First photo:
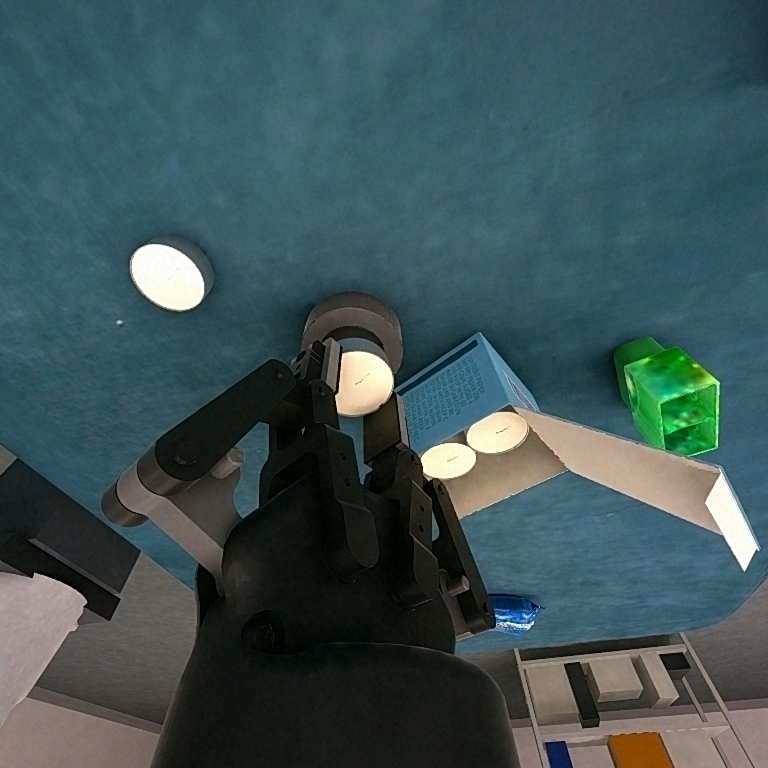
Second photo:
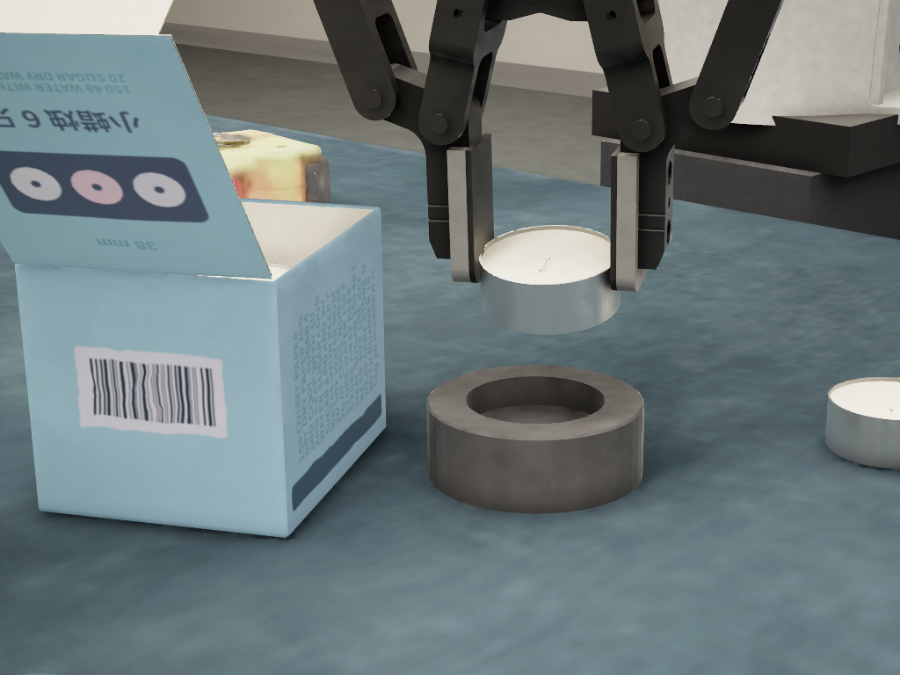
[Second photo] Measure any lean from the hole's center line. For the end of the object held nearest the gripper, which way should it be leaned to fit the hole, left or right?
right
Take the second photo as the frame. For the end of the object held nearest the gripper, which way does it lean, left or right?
left
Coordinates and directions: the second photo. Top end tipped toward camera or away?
toward
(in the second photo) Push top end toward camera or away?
away
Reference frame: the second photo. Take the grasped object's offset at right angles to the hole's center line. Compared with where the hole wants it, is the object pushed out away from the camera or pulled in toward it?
Pulled in
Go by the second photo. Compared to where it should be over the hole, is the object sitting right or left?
right
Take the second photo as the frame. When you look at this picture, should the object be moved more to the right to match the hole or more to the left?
left
